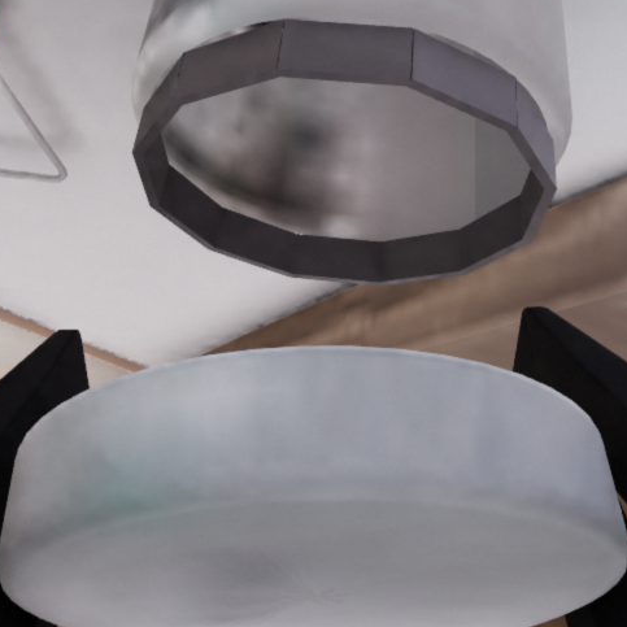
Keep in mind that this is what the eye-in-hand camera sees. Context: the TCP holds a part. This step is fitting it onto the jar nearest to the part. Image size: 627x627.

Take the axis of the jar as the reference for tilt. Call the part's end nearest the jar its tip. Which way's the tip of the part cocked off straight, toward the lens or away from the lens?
Away
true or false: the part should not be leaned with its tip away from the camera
true
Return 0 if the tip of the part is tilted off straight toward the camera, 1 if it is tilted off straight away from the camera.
1
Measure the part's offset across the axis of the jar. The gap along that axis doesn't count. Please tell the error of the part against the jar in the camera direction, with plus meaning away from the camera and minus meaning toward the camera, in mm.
-0.7 mm
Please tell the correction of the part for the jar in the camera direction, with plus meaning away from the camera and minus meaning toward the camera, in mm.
+0.7 mm
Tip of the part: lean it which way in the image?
Right
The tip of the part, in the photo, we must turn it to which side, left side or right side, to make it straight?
right
